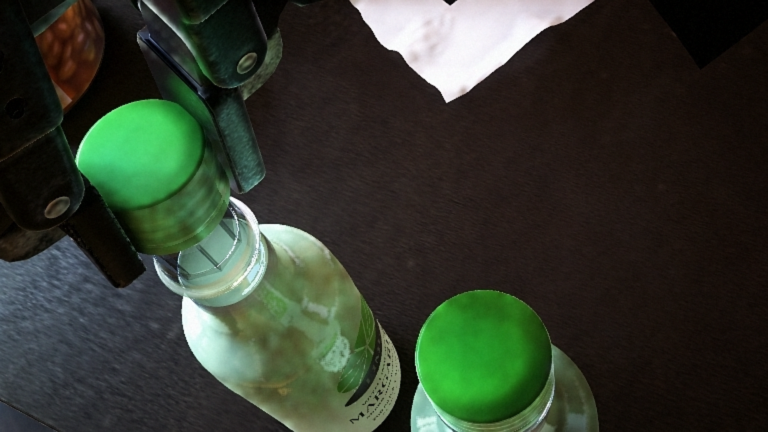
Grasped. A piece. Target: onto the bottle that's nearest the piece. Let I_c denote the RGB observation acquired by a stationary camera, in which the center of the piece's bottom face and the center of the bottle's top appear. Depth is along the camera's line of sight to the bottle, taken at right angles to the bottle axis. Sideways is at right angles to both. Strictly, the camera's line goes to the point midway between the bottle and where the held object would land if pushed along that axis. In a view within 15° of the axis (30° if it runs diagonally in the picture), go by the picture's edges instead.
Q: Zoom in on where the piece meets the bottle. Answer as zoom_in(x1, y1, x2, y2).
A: zoom_in(70, 100, 270, 300)
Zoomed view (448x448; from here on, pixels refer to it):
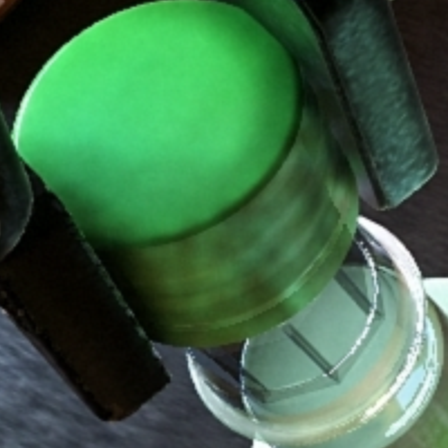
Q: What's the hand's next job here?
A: Tilt the piece's top 7° left and 3° closer to the camera, pivoting on its lower end. Move the piece 1.9 mm farther from the camera. Then push it straight on.
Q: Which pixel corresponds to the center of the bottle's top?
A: (239, 256)
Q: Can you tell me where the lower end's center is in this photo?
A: (221, 224)
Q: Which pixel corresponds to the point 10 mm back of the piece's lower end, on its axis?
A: (185, 165)
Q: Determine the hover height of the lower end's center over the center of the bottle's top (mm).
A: 9.0
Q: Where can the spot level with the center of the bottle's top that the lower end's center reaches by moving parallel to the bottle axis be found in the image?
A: (258, 262)
